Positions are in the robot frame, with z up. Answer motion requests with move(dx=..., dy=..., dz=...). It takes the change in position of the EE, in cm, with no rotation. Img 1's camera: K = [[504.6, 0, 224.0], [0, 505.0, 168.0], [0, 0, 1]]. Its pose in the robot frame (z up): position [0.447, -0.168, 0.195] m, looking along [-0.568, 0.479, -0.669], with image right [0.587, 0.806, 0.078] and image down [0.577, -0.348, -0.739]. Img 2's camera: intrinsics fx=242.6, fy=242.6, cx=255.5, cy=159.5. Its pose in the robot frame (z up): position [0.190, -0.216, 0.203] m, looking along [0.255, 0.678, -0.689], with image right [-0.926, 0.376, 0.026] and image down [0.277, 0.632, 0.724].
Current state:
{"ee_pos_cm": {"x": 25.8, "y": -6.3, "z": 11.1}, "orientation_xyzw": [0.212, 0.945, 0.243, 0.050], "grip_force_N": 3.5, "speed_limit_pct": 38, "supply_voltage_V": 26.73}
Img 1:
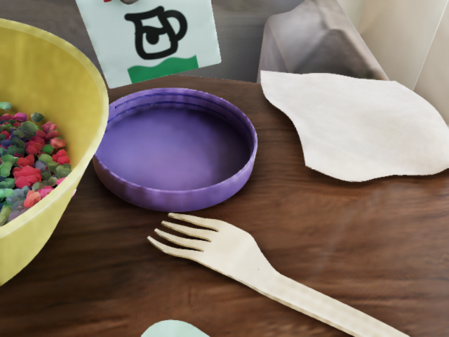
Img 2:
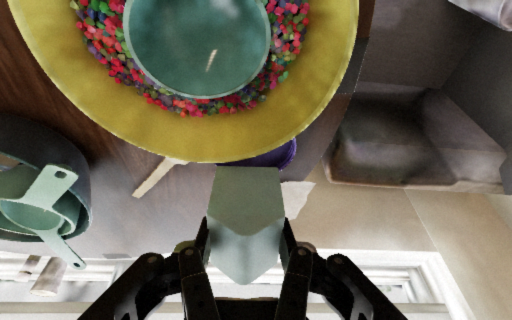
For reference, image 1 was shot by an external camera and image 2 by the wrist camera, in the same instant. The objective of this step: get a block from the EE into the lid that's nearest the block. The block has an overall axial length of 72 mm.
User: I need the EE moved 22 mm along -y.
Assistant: move(dx=0.0, dy=-2.2, dz=0.0)
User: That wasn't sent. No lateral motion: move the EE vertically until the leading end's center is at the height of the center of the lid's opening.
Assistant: move(dx=0.0, dy=0.0, dz=-5.8)
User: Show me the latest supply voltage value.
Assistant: 26.73 V
